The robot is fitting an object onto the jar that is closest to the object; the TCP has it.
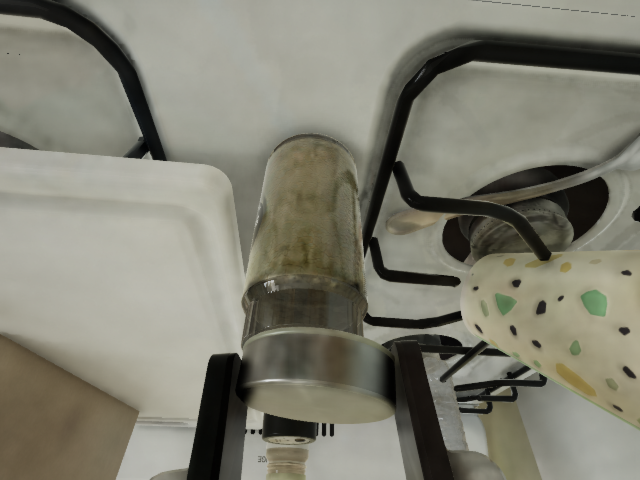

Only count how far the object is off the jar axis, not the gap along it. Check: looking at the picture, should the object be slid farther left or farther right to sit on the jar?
Farther left
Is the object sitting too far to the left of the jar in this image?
No
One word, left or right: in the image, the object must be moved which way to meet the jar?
left
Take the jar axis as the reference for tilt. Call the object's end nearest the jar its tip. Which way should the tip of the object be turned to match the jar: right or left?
Left
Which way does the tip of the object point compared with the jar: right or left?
Right
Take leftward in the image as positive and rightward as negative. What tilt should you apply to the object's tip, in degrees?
4°
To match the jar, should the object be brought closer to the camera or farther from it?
Farther
